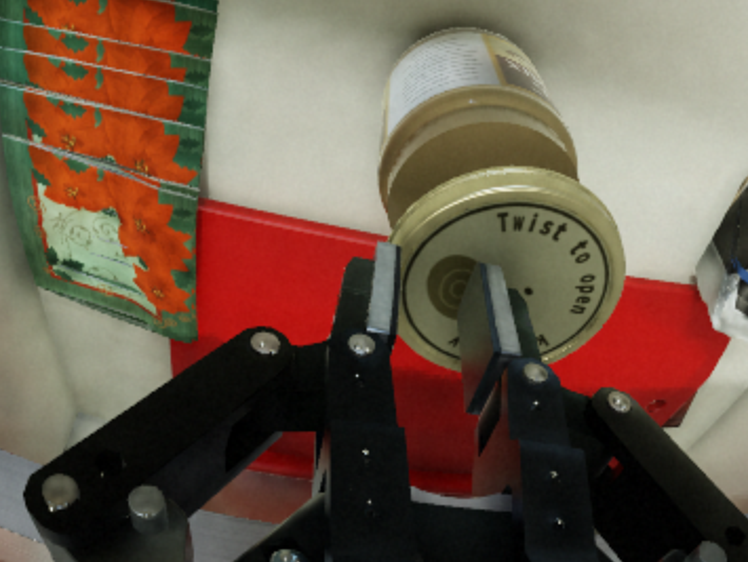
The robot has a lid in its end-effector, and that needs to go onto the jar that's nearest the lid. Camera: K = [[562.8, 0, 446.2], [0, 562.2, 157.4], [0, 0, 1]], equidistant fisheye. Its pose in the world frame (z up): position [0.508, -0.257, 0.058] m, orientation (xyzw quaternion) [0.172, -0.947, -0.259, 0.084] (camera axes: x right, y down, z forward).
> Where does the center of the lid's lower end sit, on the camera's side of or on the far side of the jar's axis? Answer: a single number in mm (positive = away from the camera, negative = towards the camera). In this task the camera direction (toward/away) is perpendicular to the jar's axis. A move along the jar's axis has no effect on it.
2.8
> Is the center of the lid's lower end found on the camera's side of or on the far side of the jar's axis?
far side
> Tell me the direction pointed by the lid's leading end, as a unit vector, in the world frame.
[-0.05, 0.09, -0.99]
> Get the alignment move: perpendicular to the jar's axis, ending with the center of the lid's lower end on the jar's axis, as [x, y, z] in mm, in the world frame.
[2.5, -1.7, 0.0]
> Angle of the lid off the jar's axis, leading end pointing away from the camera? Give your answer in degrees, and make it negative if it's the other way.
6
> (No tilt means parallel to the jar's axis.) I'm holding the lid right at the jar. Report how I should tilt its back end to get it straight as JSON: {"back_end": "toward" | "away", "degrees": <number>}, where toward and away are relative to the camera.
{"back_end": "away", "degrees": 6}
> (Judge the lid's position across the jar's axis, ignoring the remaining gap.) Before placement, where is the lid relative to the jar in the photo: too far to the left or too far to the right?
It's too far to the right.
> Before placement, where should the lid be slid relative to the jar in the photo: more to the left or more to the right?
It should be slid more to the left.
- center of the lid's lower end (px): (503, 274)
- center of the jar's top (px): (485, 208)
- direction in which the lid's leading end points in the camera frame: [-0.05, -0.43, 0.90]
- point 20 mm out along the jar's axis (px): (493, 247)
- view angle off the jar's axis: 37°
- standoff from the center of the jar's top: 30.1 mm
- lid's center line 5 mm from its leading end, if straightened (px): (506, 286)
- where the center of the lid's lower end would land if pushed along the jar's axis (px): (490, 214)
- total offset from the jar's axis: 3.0 mm
